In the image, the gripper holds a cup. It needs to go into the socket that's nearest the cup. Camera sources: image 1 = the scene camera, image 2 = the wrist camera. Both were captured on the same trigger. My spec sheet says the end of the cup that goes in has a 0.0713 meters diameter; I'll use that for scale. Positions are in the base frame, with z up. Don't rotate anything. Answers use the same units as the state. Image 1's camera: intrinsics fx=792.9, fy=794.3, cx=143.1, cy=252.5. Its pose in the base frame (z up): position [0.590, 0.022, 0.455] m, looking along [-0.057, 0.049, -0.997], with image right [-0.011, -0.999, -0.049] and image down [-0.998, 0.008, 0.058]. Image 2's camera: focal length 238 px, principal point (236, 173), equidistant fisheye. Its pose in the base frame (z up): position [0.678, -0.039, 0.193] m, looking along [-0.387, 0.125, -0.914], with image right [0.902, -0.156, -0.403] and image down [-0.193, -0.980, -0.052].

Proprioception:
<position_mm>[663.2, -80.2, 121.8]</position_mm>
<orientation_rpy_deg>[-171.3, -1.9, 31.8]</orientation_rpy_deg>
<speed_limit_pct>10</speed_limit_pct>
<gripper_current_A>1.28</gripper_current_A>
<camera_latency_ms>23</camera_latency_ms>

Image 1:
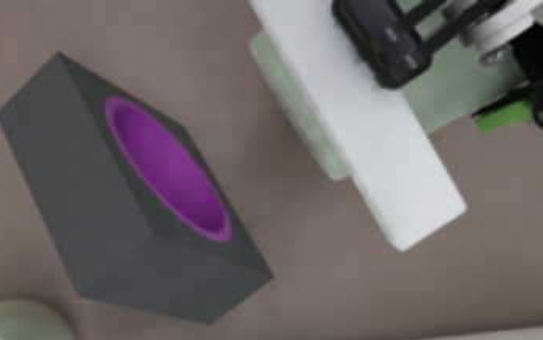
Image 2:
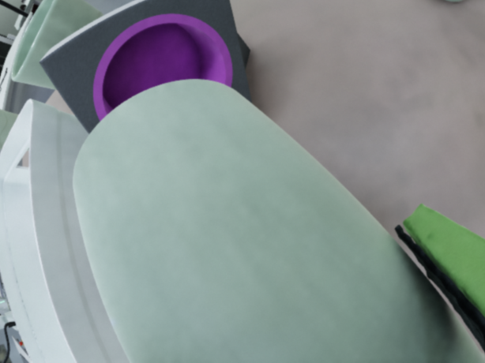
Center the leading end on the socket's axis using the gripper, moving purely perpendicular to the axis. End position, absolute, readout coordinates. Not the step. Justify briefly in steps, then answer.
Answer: Now at [663.2, -80.2, 121.8]
Move by [14.4, 6.6, -12.6]
x: 663.2 + 14.4 = 677.6
y: -80.2 + 6.6 = -73.6
z: 121.8 - 12.6 = 109.2
=> [677.6, -73.6, 109.2]
